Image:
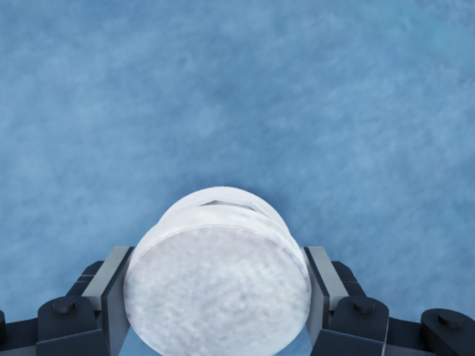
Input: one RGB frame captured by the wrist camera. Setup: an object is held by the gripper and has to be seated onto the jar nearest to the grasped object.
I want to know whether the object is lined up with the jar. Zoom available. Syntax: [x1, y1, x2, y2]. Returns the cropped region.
[80, 86, 350, 356]
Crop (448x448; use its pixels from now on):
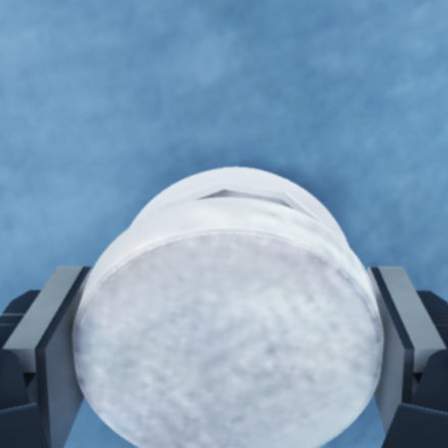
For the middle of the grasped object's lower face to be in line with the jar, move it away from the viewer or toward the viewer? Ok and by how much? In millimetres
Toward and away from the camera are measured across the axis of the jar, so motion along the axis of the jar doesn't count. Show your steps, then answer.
Leading end at (230, 320), jar at (234, 299)
Gap along the axis ≈ 14.3 mm
Pushed straight on, it lands at (231, 299)
Its miss has a component of 0.2 px toward the viewer
Scale that way ≈ 4.61 px/mm
Offset = 0.2 / 4.61 = 0.0 mm
Answer: 0.0 mm
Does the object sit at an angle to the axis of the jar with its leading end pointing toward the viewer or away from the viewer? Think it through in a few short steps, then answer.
If it were straight, the object would be seen about 18° from end-on
It's seen about 40° from end-on
Its back end leans 40 - 18 = 22° away from the viewer, so its leading end points toward the viewer
Answer: Toward
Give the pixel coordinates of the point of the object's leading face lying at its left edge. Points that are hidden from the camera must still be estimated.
(82, 313)
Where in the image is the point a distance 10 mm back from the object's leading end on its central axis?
(228, 356)
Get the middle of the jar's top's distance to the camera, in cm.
16.1 cm
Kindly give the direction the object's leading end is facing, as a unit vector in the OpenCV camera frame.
[-0.01, -0.45, 0.89]
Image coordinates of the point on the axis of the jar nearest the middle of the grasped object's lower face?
(233, 321)
